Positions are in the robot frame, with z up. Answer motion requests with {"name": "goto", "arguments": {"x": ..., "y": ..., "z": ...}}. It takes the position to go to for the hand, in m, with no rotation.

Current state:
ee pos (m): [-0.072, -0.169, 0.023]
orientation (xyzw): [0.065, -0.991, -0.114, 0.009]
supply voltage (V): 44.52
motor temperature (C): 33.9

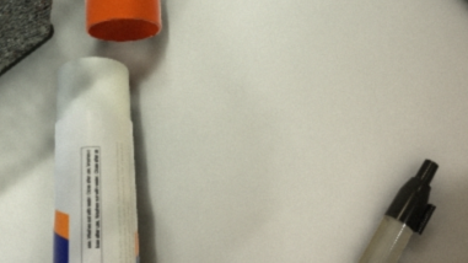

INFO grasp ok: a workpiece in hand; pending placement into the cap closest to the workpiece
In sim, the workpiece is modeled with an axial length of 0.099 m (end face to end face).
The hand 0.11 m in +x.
{"name": "goto", "arguments": {"x": 0.038, "y": -0.169, "z": 0.023}}
